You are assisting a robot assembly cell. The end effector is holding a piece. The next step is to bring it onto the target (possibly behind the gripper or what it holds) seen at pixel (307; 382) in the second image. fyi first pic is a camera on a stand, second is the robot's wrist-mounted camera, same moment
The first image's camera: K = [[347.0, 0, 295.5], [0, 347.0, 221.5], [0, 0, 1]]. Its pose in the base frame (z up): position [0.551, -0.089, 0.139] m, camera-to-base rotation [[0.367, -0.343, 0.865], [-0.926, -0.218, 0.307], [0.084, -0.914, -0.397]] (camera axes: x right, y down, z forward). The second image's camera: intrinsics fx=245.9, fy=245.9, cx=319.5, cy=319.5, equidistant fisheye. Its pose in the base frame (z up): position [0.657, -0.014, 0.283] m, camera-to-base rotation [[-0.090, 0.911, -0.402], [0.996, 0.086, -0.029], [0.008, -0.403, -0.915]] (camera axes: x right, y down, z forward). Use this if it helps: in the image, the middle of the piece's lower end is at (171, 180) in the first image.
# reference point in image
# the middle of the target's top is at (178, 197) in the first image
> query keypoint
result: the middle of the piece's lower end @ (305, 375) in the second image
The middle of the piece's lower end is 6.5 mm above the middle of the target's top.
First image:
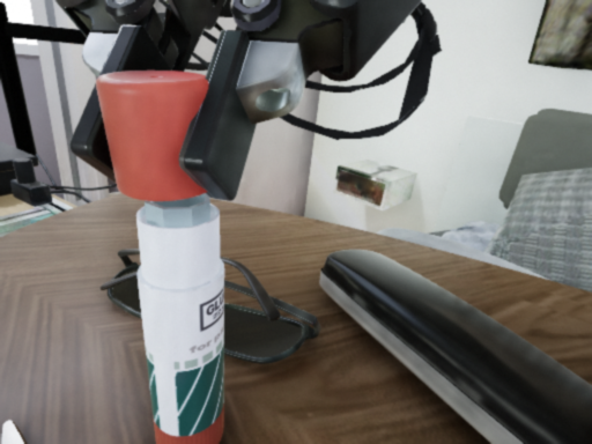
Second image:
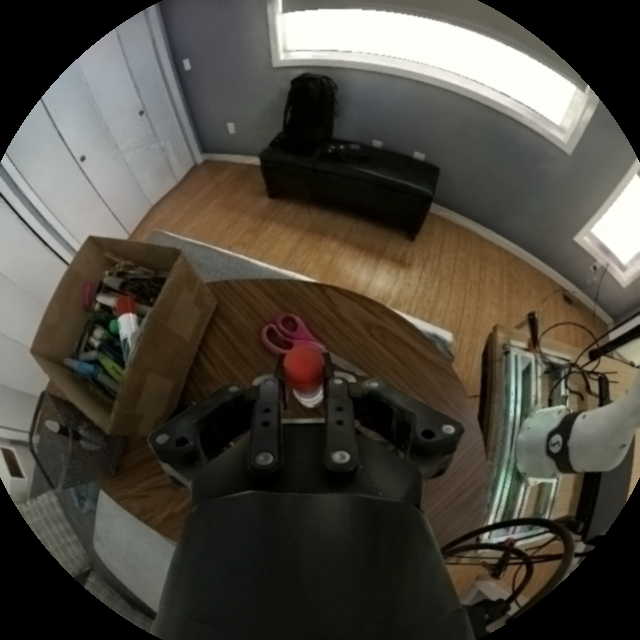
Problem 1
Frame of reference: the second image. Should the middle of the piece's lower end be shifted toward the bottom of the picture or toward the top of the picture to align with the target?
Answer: down
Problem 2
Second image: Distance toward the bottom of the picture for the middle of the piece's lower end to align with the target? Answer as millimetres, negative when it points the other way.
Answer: 5
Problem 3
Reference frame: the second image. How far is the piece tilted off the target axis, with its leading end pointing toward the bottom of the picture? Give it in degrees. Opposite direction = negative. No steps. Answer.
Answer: 6
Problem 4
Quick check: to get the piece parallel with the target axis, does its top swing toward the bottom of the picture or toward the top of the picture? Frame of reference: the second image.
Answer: down
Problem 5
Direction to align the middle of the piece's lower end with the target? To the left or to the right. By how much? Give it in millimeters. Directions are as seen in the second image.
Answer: right, 1 mm
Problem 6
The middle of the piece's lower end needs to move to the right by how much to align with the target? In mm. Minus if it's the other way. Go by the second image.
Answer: 1
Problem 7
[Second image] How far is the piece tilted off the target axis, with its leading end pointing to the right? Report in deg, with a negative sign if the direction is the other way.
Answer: -1
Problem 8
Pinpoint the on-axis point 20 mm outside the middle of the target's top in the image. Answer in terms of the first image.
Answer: (174, 127)
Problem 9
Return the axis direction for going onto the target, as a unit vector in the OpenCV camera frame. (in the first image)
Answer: [-0.08, 0.91, 0.40]
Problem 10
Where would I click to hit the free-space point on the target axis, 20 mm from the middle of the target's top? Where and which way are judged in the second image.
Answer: (305, 378)
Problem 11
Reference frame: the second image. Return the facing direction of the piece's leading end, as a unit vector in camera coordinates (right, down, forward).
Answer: [-0.02, 0.49, 0.87]
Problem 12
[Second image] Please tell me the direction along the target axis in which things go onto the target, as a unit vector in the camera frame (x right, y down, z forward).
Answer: [-0.01, 0.40, 0.92]
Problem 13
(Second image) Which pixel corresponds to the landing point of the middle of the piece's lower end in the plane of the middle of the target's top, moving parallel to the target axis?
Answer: (305, 377)
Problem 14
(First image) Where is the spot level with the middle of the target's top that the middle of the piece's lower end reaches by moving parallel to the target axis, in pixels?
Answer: (172, 203)
